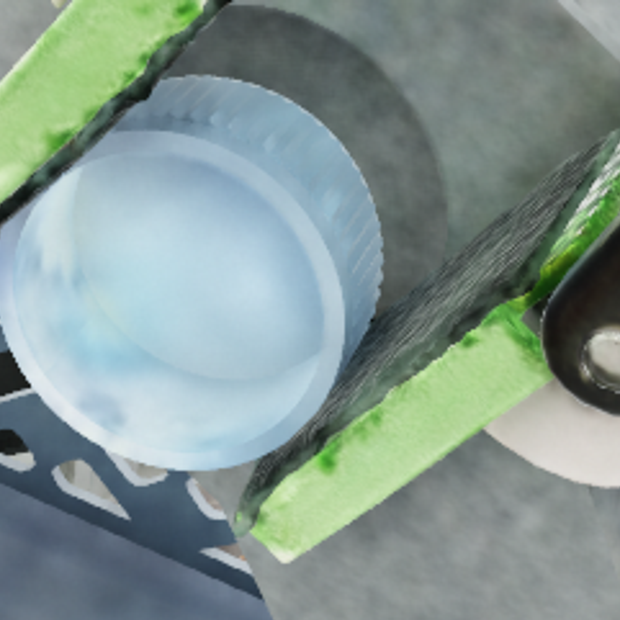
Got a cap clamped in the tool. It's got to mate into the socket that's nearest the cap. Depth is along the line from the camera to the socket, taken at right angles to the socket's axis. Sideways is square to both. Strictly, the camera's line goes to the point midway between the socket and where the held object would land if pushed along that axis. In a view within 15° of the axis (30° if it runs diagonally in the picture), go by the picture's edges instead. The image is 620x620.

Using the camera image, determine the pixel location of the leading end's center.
(222, 233)
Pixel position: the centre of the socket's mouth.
(270, 188)
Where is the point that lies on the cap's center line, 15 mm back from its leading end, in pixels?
(170, 300)
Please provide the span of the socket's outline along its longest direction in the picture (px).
384 px
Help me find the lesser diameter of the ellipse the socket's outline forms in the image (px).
305 px
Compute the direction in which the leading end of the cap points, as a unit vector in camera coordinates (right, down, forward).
[0.31, -0.49, 0.82]
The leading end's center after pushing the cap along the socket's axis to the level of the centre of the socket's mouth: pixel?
(271, 187)
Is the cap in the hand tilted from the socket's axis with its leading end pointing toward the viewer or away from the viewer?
away
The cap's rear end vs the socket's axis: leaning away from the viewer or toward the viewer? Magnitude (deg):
toward, 12 deg
